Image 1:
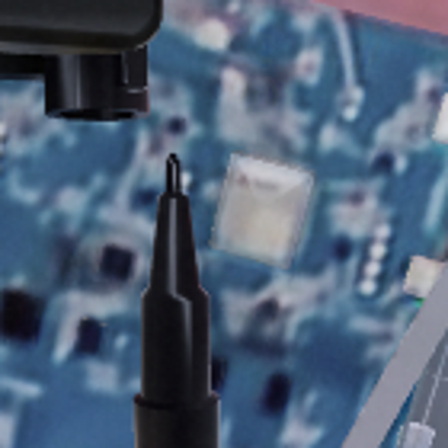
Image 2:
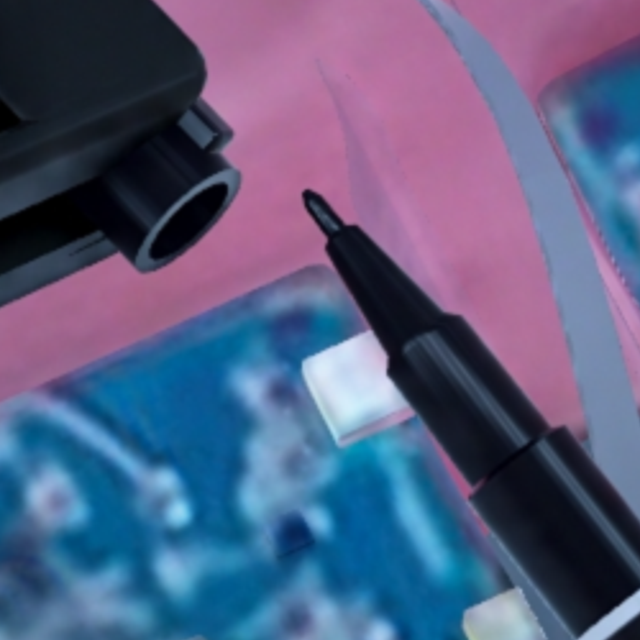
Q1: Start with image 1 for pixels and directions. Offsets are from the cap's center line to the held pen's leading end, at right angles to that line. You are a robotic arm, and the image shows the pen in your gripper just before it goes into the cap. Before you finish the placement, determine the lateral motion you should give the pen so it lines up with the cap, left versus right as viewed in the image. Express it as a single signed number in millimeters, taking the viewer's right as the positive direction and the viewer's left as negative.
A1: -7.8 mm
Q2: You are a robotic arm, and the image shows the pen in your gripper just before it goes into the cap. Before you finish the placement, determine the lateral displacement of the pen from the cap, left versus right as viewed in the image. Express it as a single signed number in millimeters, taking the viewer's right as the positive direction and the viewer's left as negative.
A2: +7.8 mm
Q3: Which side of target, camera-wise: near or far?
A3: Near.
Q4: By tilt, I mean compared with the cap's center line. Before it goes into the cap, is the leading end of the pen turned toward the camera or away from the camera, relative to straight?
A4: toward
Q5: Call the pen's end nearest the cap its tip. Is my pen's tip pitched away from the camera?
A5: No.
